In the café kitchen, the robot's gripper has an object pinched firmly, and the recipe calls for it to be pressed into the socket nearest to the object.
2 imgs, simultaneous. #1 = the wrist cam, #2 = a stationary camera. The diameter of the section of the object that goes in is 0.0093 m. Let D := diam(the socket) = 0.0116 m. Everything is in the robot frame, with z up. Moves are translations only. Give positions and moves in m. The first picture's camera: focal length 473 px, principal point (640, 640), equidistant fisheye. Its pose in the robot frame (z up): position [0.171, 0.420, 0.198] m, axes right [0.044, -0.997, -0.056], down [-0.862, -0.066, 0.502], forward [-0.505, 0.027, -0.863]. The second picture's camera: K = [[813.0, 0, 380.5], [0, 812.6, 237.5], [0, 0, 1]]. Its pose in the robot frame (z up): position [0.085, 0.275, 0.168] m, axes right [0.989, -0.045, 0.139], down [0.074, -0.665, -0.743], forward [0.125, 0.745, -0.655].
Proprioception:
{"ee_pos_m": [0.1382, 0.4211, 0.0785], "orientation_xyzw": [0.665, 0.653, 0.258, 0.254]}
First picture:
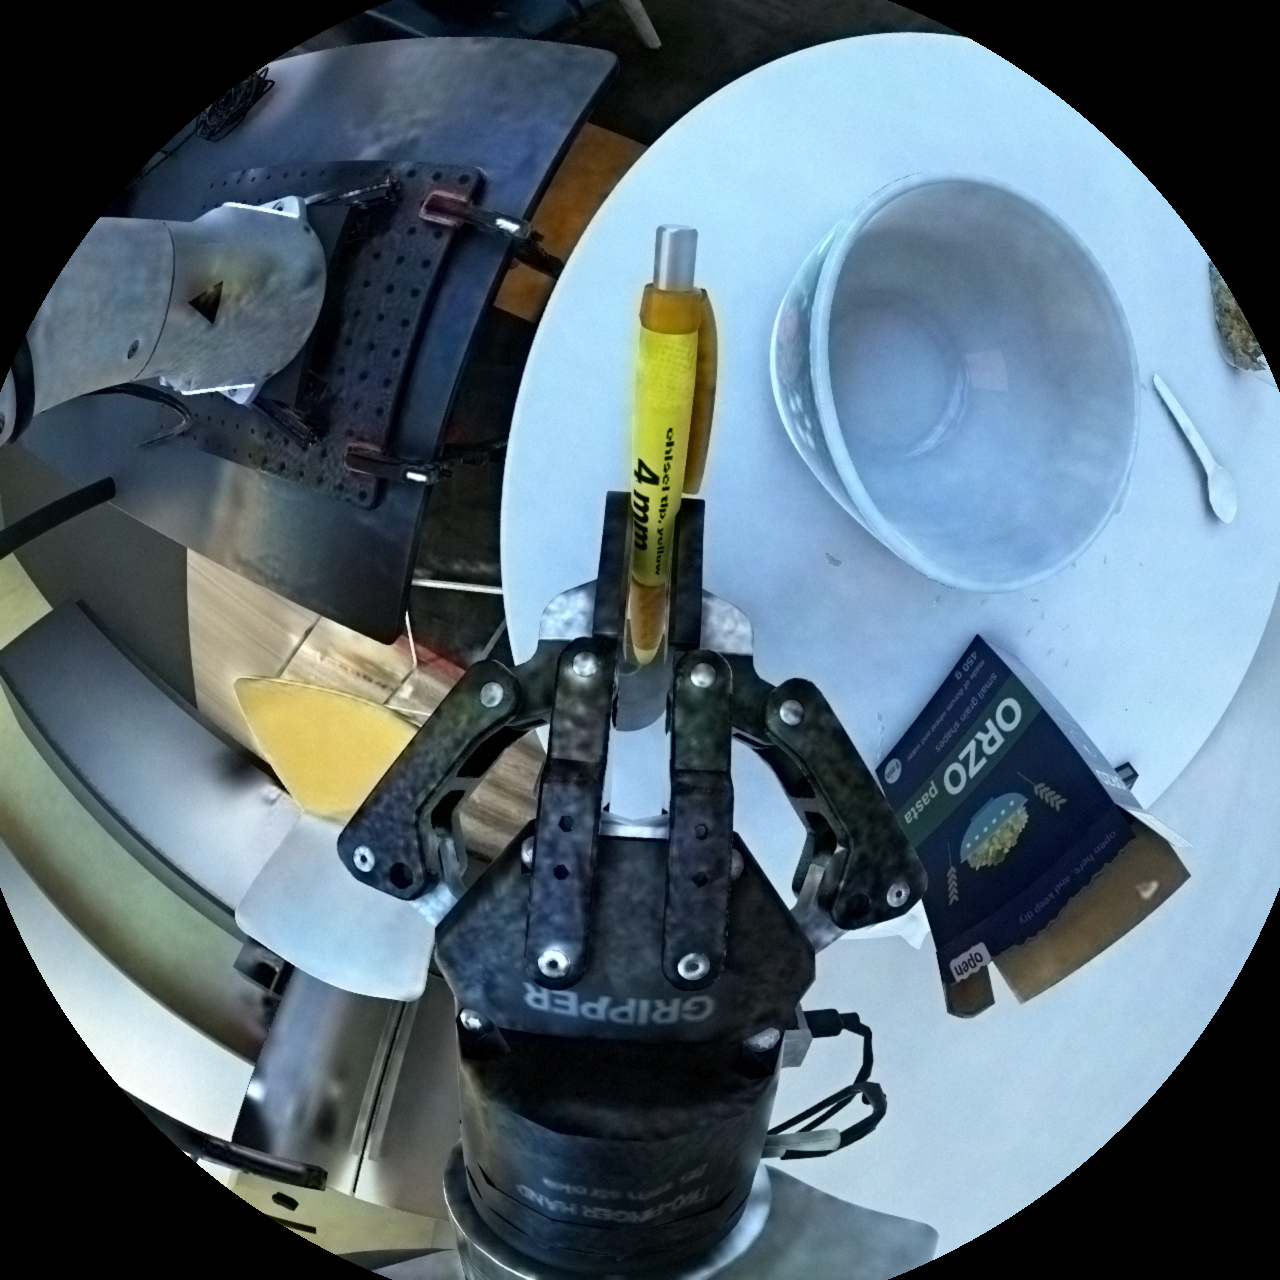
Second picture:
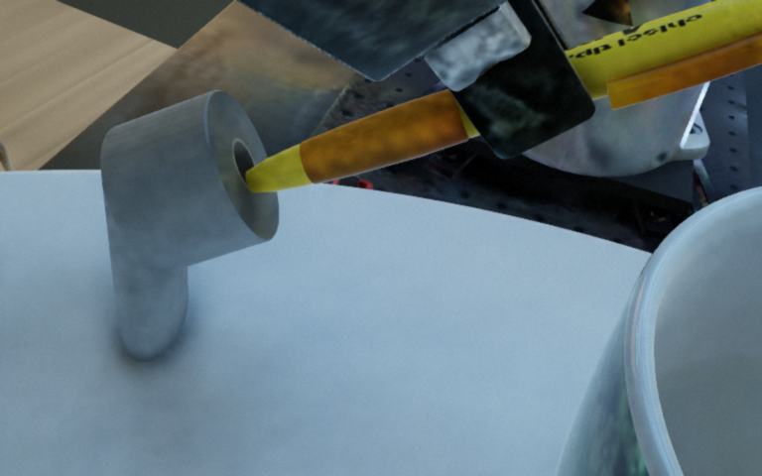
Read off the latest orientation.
[0.665, 0.653, 0.258, 0.254]
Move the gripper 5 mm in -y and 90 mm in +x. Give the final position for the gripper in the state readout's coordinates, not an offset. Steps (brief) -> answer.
Now at [0.1382, 0.4211, 0.0785]
Move by [0.0900, -0.0050, 0.0000]
x: 0.1382 + 0.0900 = 0.2282
y: 0.4211 - 0.0050 = 0.4161
z: 0.0785 + 0.0000 = 0.0785
=> [0.2282, 0.4161, 0.0785]
